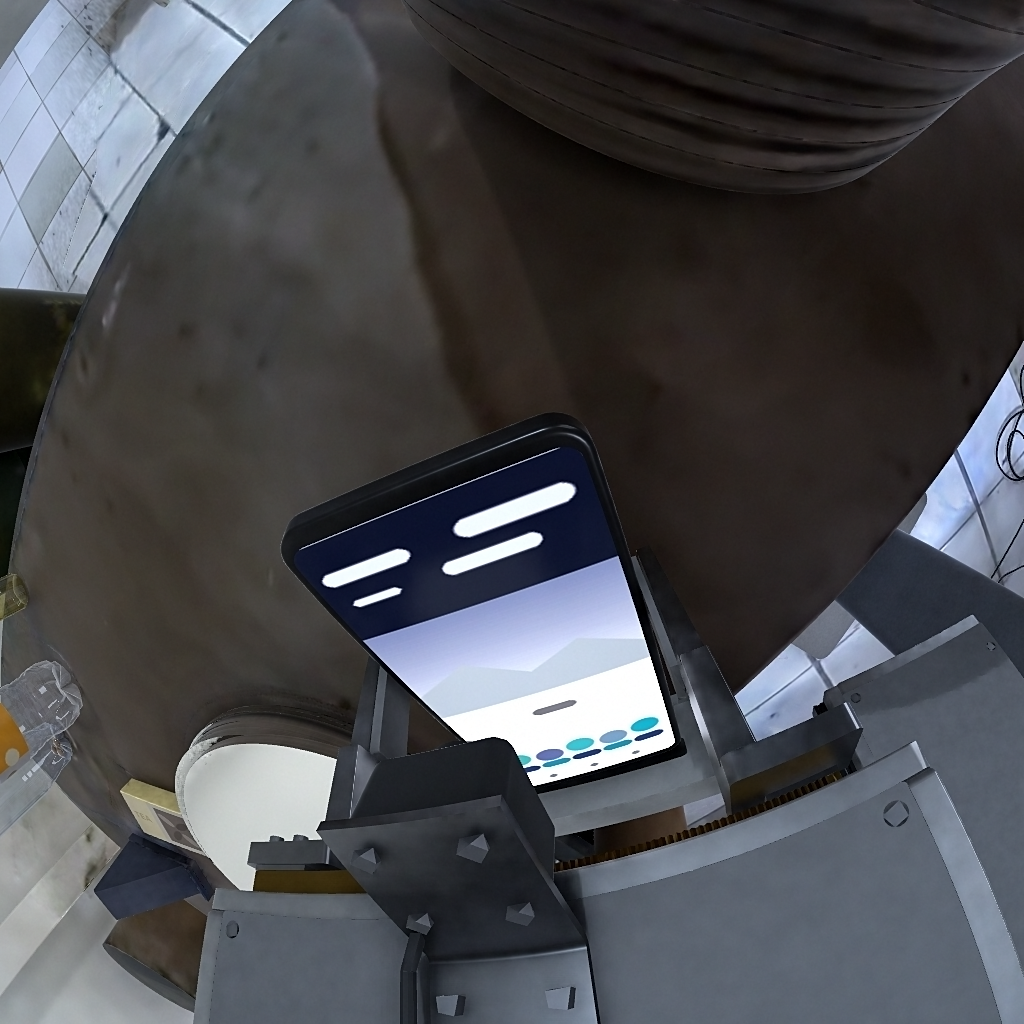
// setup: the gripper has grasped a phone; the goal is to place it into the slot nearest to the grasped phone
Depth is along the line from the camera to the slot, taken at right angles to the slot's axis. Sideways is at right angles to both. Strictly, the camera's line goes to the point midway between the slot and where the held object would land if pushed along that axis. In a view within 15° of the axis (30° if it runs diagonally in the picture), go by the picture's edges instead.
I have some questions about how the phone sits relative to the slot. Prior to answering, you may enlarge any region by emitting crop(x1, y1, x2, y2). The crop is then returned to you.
crop(270, 310, 800, 840)
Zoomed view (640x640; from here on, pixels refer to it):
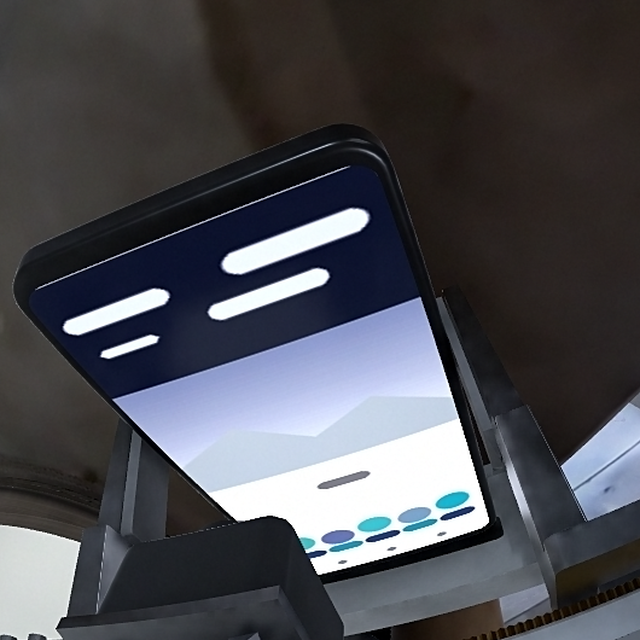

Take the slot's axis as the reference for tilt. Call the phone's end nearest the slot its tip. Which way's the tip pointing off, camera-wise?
Away from the camera.

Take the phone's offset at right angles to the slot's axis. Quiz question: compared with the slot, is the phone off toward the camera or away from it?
Away from it

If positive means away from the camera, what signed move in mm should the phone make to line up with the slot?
-1.6 mm

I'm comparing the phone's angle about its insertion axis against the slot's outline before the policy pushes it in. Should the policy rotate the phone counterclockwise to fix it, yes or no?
No.

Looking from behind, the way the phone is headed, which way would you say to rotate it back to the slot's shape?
Clockwise.
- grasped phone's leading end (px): [396, 549]
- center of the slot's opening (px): [400, 555]
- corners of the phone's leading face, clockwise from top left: [308, 563], [482, 512], [488, 531], [311, 581]
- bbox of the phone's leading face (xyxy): [308, 512, 488, 581]
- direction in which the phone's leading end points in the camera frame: [0.36, 0.72, 0.60]
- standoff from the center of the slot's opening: 2.6 mm
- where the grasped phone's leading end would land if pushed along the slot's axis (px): [398, 552]
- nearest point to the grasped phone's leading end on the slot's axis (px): [398, 552]
